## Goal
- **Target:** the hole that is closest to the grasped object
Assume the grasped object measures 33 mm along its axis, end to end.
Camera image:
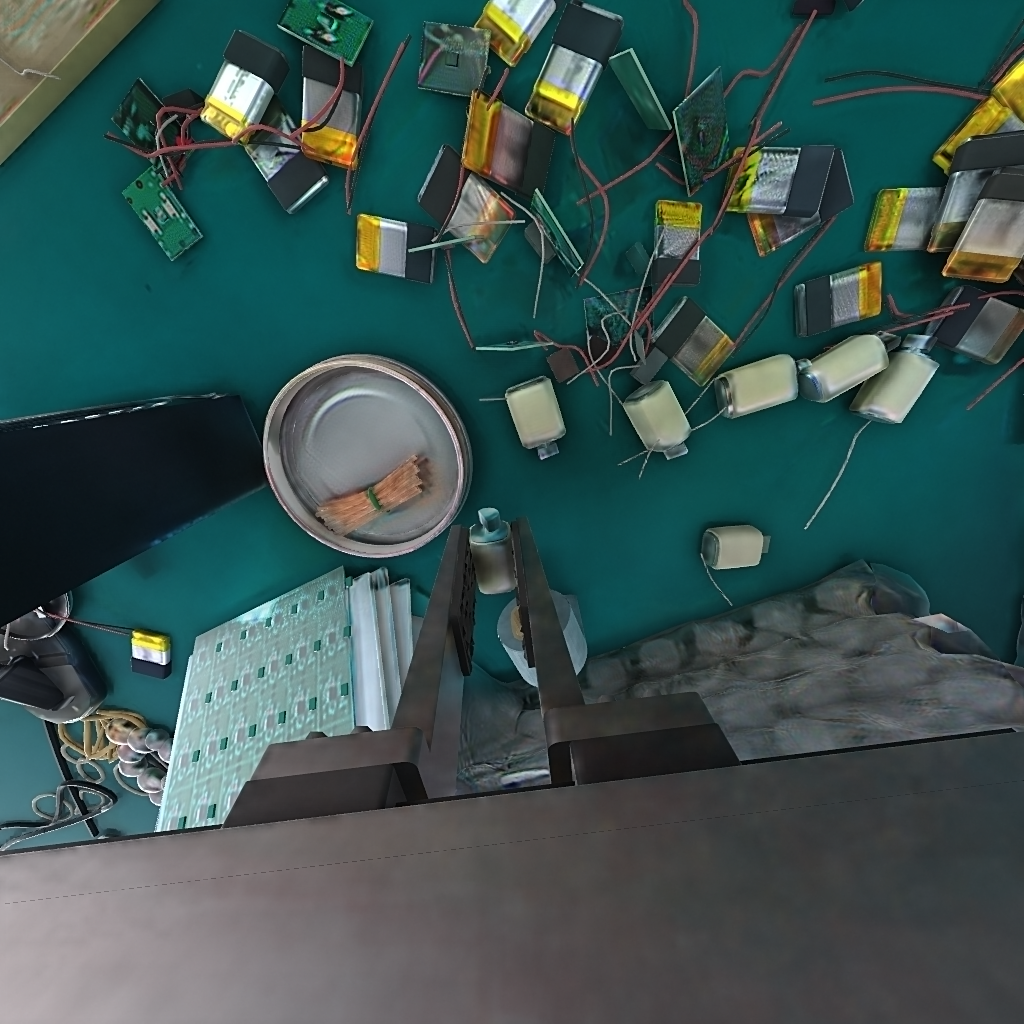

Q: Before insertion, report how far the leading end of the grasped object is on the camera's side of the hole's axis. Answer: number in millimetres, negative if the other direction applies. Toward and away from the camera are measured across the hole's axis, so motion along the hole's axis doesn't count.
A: -4.3

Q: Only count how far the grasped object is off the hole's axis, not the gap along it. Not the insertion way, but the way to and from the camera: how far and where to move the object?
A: 4.3 mm closer to the camera

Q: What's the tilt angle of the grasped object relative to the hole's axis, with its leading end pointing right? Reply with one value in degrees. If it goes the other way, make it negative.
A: -14

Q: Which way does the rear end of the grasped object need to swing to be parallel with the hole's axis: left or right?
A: left
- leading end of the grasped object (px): (498, 583)
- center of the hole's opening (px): (532, 617)
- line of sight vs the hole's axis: 44°
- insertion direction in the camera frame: [0.36, 0.77, 0.52]
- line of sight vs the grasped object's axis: 49°
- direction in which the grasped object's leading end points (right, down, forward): [0.11, 0.85, 0.52]
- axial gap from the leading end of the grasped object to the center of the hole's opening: 21.6 mm
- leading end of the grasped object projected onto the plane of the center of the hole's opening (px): (517, 617)
